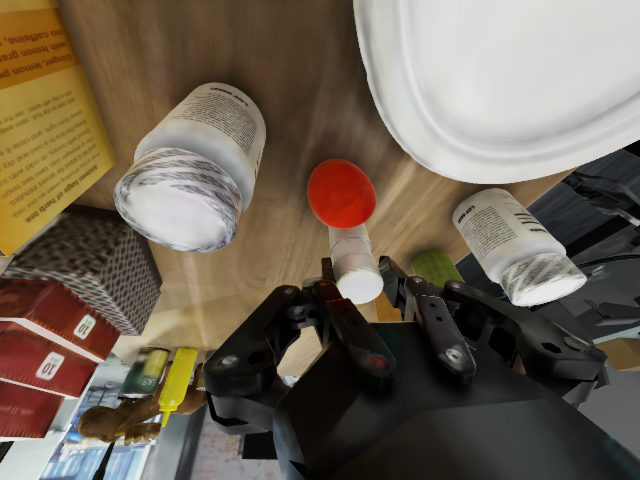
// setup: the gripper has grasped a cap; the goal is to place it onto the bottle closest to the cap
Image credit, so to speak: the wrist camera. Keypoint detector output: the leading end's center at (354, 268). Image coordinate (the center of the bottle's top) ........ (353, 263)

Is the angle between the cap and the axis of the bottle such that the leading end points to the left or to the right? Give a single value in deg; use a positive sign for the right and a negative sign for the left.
-3
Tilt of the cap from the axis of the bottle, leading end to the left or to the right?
Left
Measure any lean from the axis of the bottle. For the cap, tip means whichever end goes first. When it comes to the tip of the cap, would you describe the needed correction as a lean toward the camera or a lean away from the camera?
Toward
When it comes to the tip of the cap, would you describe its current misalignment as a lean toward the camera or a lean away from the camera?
Away
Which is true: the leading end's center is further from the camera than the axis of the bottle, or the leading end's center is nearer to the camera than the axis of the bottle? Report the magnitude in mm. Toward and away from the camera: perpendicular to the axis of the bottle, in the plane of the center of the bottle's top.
1.9 mm nearer
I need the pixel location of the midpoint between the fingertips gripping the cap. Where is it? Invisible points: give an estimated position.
(353, 267)
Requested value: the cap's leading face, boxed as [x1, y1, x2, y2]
[332, 250, 376, 284]
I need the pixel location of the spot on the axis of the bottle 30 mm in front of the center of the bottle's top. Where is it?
(360, 300)
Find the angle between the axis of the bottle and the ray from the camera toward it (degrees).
55
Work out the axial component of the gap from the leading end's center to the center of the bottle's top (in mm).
5.8
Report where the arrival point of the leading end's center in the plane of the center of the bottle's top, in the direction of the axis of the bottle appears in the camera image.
(353, 262)
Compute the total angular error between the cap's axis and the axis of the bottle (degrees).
14
